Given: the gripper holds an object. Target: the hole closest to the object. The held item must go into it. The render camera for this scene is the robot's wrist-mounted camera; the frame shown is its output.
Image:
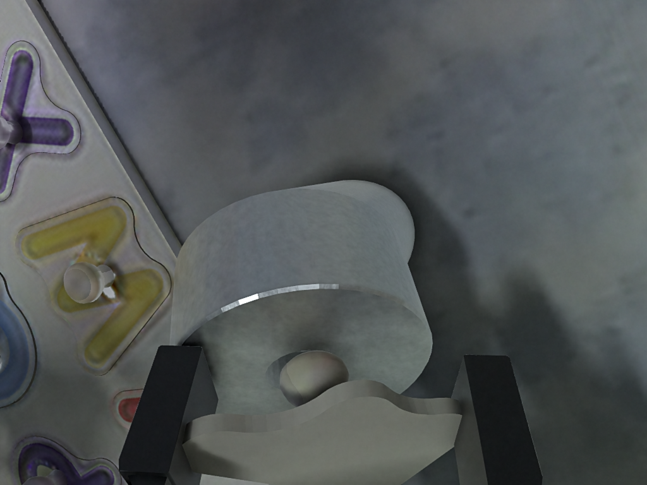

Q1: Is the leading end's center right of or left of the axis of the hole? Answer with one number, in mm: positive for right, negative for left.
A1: 1.5
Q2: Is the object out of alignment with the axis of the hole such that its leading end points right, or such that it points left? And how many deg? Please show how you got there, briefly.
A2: Leading end at [311, 362]
10 mm back along its center line: [319, 410]
If it were straight, that would be at [318, 413]
The difference has a component of 1.3 px right
At about 5.86 px/mm, that's 1.3 / 5.86 = 0.2 mm
Its tail end leans asin(0.2 / 10) = 1° that way, so its leading end points left
Final answer: left, 1 degree
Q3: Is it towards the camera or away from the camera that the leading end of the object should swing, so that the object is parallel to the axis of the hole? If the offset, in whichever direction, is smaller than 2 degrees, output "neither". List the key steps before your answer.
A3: Leading end at [311, 362]
10 mm back along its center line: [319, 410]
If it were straight, that would be at [318, 413]
The difference has a component of 2.2 px towards the camera
At about 2.71 px/mm, that's 2.2 / 2.71 = 0.8 mm
Its tail end leans asin(0.8 / 10) = 5° that way, so its leading end points away from the camera
Final answer: towards
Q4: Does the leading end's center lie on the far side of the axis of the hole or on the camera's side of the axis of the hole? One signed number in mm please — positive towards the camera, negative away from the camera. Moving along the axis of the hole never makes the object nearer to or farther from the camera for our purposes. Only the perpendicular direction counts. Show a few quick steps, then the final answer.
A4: Leading end at [311, 362], hole at [304, 371]
Gap along the axis ≈ 1.8 mm
Pushed straight in, it lands at [310, 354]
Its miss has a component of 16.2 px towards the camera
Scale that way ≈ 2.79 px/mm
Offset = 16.2 / 2.79 = 5.8 mm
Final answer: 5.8
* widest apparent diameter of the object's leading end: 58 px
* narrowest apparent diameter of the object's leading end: 35 px
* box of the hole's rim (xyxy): [265, 349, 342, 391]
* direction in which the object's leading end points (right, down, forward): [-0.16, -0.65, 0.75]
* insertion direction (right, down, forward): [-0.14, -0.71, 0.69]
